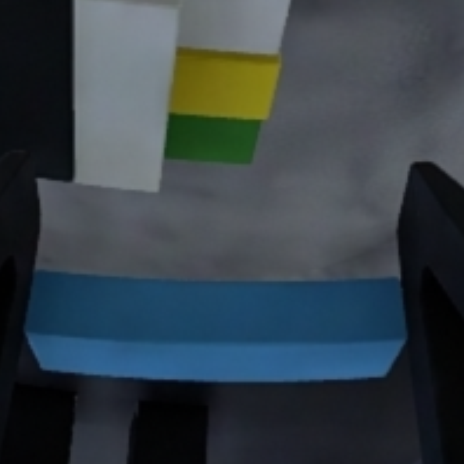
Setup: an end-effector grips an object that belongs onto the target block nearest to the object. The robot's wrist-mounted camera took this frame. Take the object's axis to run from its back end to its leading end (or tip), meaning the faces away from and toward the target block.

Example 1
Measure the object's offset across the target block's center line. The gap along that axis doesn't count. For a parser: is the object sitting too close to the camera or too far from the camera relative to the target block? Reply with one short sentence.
It is too close to the camera.

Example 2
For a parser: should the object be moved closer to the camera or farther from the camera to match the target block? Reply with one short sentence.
It should be moved farther from the camera.

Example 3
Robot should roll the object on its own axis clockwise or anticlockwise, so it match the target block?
clockwise

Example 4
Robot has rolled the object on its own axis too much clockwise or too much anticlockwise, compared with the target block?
anticlockwise

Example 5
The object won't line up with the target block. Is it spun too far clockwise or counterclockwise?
It's spun 4° too far counterclockwise.
